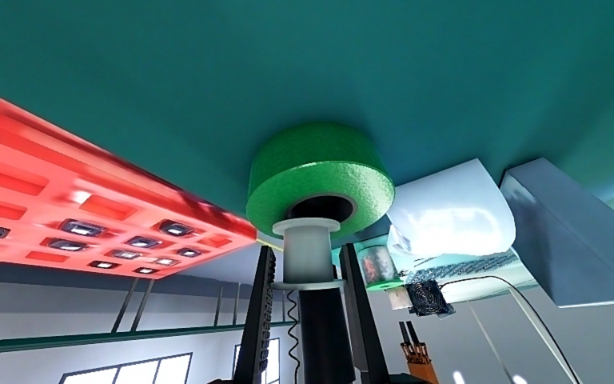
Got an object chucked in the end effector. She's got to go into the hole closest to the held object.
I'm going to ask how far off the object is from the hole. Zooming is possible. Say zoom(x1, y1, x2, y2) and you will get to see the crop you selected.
zoom(220, 160, 400, 340)
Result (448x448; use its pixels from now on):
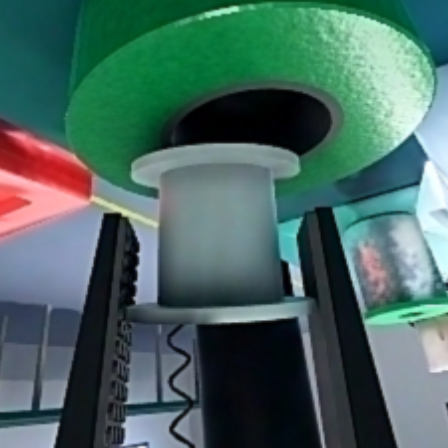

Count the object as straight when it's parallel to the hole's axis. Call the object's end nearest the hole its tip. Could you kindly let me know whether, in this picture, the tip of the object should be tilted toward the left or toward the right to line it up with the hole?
The tip should be tilted toward the left.

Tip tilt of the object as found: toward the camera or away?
As found, the tip is tilted 13° toward the camera.

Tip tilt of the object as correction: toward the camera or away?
As correction, the tip should be tilted 13° away from the camera.

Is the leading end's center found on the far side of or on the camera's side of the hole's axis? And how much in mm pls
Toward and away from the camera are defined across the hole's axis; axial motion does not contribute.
camera's side, 4 mm

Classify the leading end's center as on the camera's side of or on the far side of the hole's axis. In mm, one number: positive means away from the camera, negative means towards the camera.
-4

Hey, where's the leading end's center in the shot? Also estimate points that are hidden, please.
[215, 166]

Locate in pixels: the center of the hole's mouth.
[252, 135]

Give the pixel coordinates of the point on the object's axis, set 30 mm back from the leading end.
[219, 274]

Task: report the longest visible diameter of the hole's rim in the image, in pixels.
161 px

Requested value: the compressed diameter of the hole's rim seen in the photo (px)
80 px

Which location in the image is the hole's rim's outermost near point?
[249, 89]

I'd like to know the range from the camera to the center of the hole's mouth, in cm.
14.5 cm

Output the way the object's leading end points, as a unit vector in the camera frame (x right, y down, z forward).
[-0.04, -0.91, 0.40]

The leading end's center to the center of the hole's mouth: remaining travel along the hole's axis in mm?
11 mm

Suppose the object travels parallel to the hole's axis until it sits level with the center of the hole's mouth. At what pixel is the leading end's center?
[212, 135]
